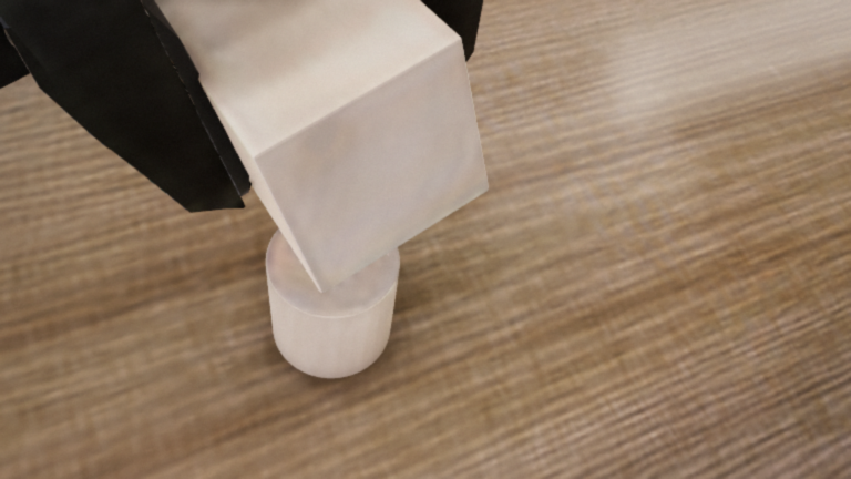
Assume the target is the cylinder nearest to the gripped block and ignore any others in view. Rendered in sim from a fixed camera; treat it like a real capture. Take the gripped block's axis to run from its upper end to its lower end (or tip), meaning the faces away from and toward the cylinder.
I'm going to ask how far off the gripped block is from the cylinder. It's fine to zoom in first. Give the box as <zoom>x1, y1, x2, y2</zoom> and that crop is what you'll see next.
<zoom>110, 0, 560, 450</zoom>
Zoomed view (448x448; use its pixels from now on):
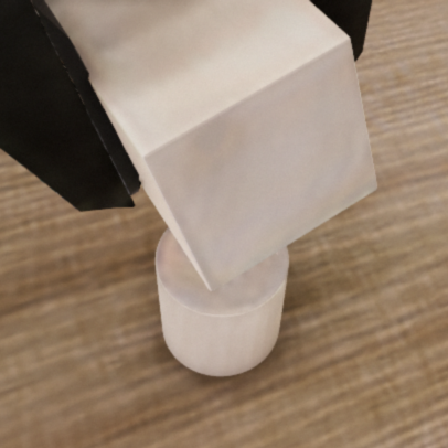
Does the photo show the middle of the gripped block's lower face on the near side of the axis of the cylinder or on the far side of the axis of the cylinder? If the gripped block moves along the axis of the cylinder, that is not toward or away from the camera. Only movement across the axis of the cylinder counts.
Near side
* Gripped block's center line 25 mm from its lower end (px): (160, 6)
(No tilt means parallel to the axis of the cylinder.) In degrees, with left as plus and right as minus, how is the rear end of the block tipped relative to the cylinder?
+15.8°
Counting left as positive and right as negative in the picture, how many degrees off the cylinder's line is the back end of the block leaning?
15.8°
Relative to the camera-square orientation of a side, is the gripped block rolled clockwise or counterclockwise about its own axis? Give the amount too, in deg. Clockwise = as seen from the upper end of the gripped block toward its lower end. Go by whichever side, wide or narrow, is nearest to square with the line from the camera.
Counterclockwise, 11.5°
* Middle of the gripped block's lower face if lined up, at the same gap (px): (225, 121)
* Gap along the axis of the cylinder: 42.8 mm
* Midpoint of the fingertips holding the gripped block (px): (198, 107)
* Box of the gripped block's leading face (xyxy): [69, 4, 382, 294]
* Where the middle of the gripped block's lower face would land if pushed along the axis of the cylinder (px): (209, 261)
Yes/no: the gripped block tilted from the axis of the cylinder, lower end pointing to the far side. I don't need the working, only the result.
No
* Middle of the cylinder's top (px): (223, 256)
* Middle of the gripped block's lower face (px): (208, 127)
